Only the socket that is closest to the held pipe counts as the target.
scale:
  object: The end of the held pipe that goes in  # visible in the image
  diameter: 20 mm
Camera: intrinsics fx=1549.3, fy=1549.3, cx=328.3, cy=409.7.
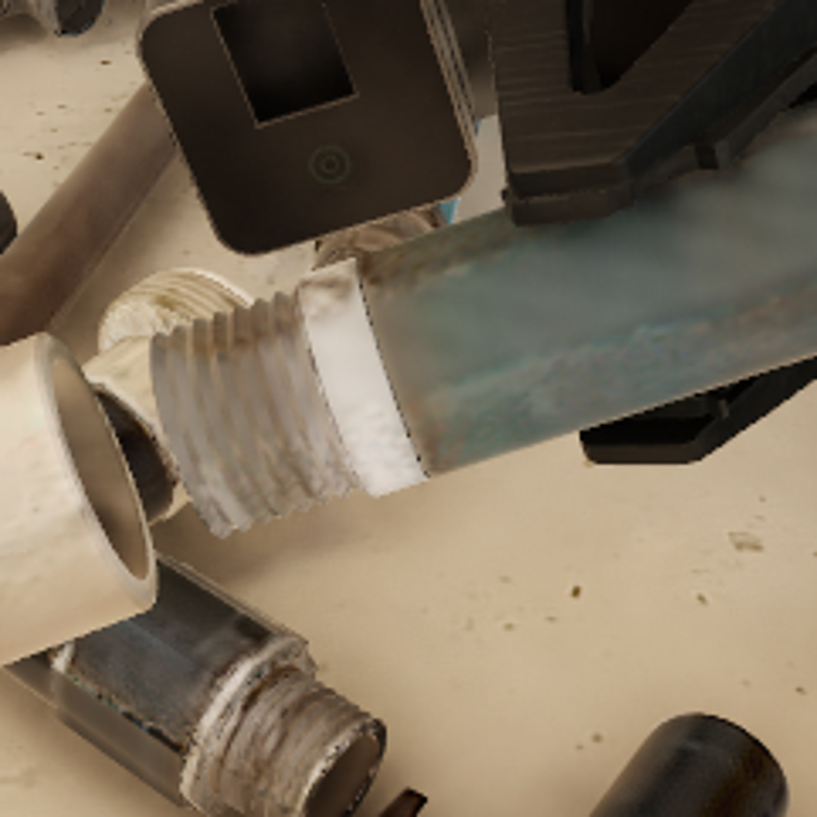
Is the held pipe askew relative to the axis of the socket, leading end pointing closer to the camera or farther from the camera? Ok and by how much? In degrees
5° farther
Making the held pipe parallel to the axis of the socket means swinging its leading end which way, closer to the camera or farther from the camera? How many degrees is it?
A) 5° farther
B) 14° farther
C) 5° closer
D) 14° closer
C
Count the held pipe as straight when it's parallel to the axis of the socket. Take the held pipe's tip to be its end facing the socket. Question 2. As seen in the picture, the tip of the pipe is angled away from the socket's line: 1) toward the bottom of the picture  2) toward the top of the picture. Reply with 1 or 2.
2
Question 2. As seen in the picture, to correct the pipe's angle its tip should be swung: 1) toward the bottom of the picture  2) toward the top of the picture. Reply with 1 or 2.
1
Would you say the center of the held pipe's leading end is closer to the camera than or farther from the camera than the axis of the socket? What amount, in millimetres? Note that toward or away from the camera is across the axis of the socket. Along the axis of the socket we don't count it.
0 mm
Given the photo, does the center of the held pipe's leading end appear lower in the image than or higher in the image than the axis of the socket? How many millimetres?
0 mm
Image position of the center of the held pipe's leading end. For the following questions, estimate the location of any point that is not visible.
(189, 435)
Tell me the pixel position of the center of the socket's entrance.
(101, 468)
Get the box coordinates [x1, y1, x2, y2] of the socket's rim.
[54, 362, 146, 574]
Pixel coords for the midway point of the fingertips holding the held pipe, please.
(610, 316)
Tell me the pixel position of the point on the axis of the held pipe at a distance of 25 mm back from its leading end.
(447, 350)
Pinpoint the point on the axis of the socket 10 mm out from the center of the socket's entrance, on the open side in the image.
(202, 430)
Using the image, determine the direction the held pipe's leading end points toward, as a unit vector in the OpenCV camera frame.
[-0.94, 0.31, 0.12]
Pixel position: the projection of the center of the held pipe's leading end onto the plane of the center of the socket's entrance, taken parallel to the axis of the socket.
(101, 469)
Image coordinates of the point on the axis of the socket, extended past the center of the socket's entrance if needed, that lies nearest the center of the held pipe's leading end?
(189, 435)
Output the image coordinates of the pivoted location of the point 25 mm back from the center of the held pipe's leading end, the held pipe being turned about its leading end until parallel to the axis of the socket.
(443, 337)
